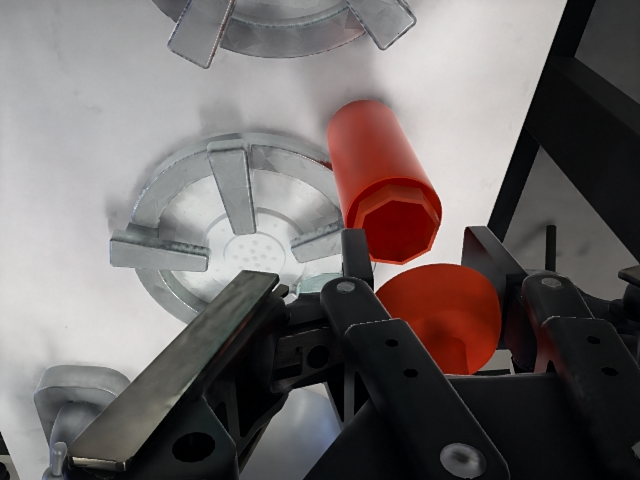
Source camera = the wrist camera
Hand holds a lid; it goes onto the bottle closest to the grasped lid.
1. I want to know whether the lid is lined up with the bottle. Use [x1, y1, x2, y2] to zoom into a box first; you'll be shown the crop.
[290, 120, 610, 440]
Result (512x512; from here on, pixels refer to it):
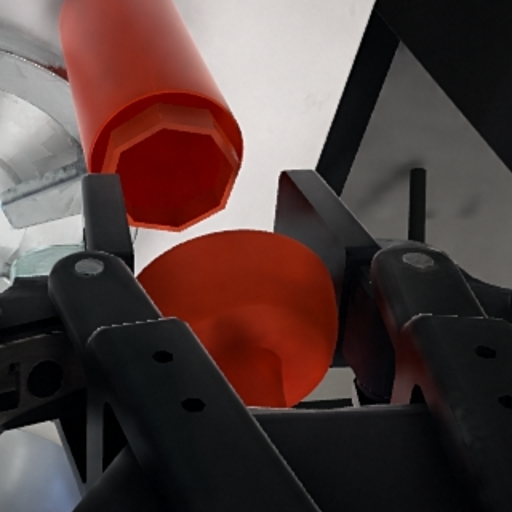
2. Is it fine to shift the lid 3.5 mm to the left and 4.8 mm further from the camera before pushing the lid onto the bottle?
Yes. It's already straight, so go ahead.
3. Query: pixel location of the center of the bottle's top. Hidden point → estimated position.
x=171, y=180
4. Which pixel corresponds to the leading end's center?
x=225, y=309
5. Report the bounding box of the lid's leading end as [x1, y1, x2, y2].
[119, 228, 332, 379]
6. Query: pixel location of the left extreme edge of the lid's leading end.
x=122, y=333
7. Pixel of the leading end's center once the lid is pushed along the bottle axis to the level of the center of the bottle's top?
x=182, y=158
